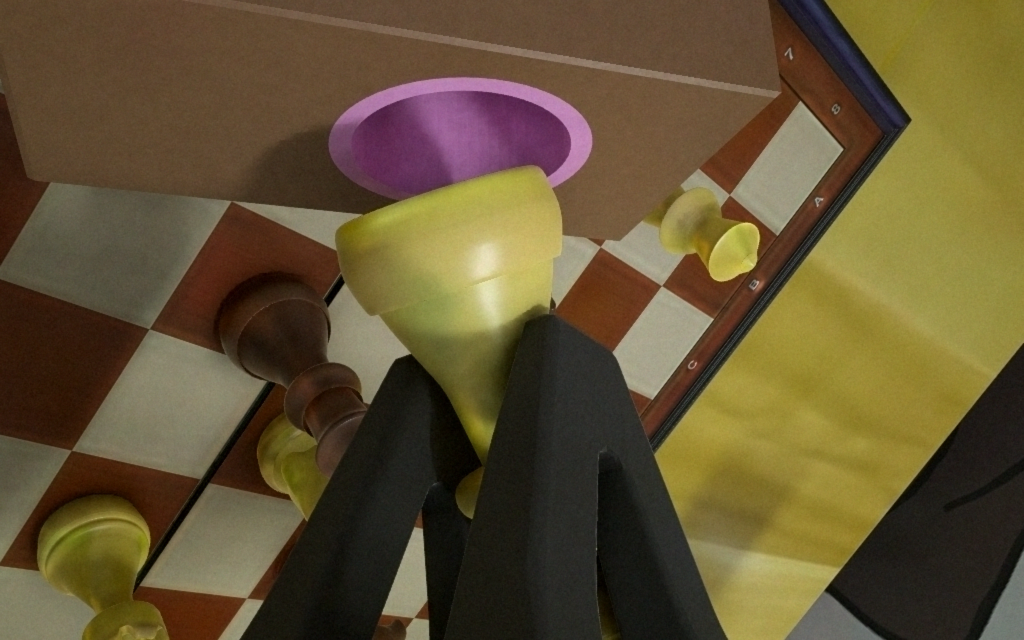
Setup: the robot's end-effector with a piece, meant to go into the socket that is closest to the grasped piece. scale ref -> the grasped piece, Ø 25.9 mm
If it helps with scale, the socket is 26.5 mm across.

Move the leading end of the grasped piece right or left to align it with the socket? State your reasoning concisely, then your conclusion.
Leading end at x=437, y=197, socket at x=461, y=150
Gap along the axis ≈ 8.3 mm
Pushed straight in, it lands at x=436, y=133
Its miss has a component of 24.9 px left
Scale that way ≈ 8.43 px/mm
Offset = 24.9 / 8.43 = 3.0 mm
Final answer: Right
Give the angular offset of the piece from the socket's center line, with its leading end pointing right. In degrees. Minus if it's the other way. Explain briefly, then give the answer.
Leading end at x=437, y=197
20 mm back along its center line: x=491, y=363
If it were straight, that would be at x=440, y=366
The difference has a component of 51.9 px right
At about 8.99 px/mm, that's 51.9 / 8.99 = 5.8 mm
Its back end leans asin(5.8 / 20) = 17° that way, so its leading end points left
Final answer: -17
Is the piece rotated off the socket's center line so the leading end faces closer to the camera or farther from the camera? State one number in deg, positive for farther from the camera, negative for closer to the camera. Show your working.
If it were straight, the piece would be seen about 64° from end-on
It's seen about 86° from end-on
Its back end leans 86 - 64 = 22° farther from the camera, so its leading end points closer to the camera
Final answer: -22
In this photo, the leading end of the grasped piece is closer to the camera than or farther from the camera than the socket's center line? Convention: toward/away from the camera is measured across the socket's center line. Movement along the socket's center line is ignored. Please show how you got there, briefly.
Leading end at x=437, y=197, socket at x=461, y=150
Gap along the axis ≈ 8.3 mm
Pushed straight in, it lands at x=436, y=133
Its miss has a component of 17.6 px closer to the camera
Scale that way ≈ 4.18 px/mm
Offset = 17.6 / 4.18 = 4.2 mm
Final answer: Closer
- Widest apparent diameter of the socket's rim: 221 px
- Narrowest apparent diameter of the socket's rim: 108 px
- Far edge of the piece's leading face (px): x=427, y=208
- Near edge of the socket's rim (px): x=461, y=90
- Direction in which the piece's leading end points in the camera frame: [-0.31, -0.95, -0.07]
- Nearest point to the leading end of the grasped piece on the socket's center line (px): x=463, y=213
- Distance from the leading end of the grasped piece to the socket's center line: 5.1 mm
